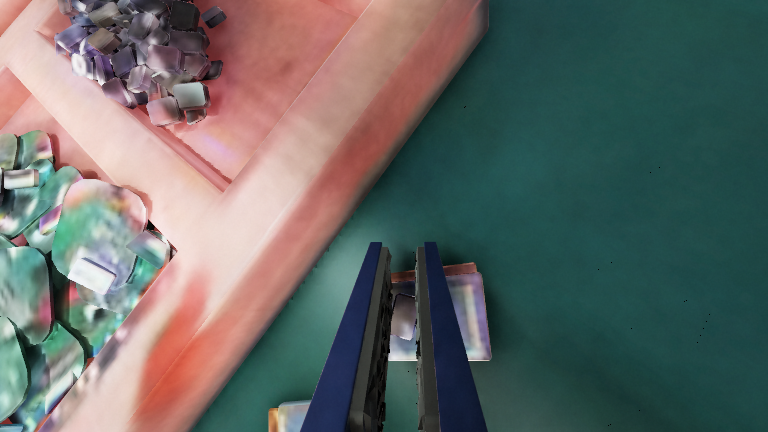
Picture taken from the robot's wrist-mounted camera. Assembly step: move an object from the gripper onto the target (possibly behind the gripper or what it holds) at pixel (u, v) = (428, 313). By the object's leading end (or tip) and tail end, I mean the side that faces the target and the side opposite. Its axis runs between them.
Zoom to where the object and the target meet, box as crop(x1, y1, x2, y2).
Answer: crop(330, 142, 620, 432)
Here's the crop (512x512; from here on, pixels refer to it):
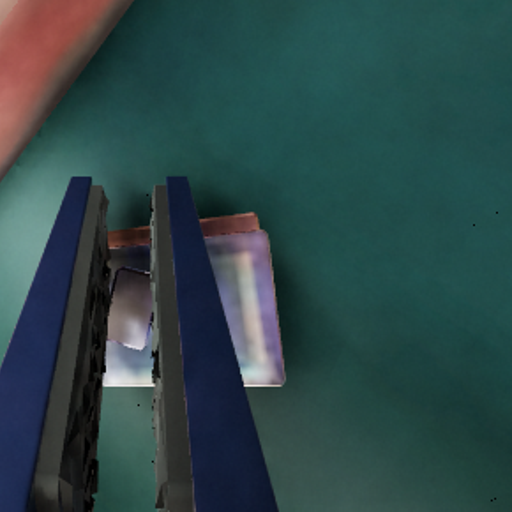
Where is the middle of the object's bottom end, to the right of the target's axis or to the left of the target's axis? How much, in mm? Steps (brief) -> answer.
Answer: Leading end at (131, 305), target at (173, 302)
Gap along the axis ≈ 3.6 mm
Pushed straight on, it lands at (134, 303)
Its miss has a component of 39.7 px to the left
Scale that way ≈ 5.11 px/mm
Offset = 39.7 / 5.11 = 7.8 mm
So: Left, 7.8 mm
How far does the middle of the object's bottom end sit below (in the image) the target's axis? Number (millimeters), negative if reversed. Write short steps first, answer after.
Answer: Leading end at (131, 305), target at (173, 302)
Gap along the axis ≈ 3.6 mm
Pushed straight on, it lands at (134, 303)
Its miss has a component of 1.7 px toward the bottom of the picture
Scale that way ≈ 5.39 px/mm
Offset = 1.7 / 5.39 = 0.3 mm
So: 0.3
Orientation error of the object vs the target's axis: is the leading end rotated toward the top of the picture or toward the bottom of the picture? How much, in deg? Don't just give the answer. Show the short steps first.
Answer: Leading end at (131, 305)
10 mm back along its center line: (129, 316)
If it were straight, that would be at (122, 311)
The difference has a component of 5.0 px toward the bottom of the picture
At about 6.2 px/mm, that's 5.0 / 6.2 = 0.8 mm
Its tail end leans asin(0.8 / 10) = 5° that way, so its leading end points toward the top of the picture
So: Up, 5°
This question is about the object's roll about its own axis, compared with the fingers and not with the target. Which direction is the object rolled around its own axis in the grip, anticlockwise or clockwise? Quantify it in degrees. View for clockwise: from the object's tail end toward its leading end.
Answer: Clockwise, 14°
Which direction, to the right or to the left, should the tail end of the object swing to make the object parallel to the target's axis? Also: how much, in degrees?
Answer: Can't tell exactly from this view: somewhere between 22° left and 7° right. A closer look or another angle would help.
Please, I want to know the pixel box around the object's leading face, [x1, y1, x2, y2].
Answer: [101, 264, 161, 348]
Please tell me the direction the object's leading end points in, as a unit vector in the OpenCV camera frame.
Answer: [0.10, 0.17, 0.98]
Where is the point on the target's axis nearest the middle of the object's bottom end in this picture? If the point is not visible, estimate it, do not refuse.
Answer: (172, 304)
